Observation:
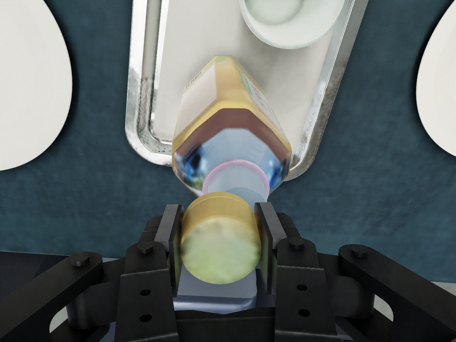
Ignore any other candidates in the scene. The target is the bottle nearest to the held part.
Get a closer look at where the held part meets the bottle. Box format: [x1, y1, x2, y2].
[130, 130, 310, 310]
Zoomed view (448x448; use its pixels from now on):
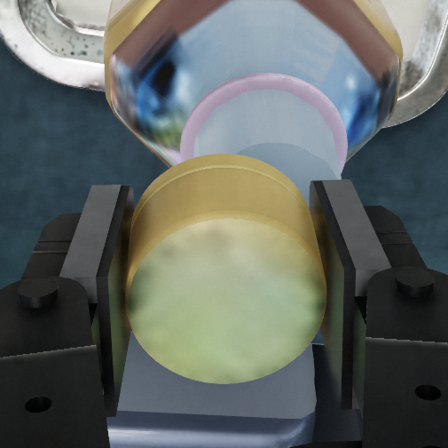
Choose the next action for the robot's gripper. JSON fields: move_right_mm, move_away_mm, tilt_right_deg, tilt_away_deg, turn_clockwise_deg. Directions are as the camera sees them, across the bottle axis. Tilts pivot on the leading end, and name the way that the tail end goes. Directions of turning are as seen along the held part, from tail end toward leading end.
{"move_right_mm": 9.3, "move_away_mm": -0.1, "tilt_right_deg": -1, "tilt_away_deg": 5, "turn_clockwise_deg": 0}
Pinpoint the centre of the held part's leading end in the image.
x=221, y=235
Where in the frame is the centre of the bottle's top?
x=271, y=206
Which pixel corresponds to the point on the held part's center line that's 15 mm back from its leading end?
x=224, y=283
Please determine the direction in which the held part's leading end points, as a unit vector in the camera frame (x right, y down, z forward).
[-0.05, -0.38, 0.93]
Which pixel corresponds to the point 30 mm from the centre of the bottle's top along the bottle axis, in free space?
x=284, y=316
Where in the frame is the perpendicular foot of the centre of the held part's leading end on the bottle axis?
x=274, y=230
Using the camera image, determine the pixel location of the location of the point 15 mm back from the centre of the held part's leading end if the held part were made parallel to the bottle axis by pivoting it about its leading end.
x=223, y=289
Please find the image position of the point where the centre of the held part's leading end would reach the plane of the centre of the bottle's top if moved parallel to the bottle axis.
x=221, y=210
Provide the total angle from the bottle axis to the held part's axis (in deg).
5.1
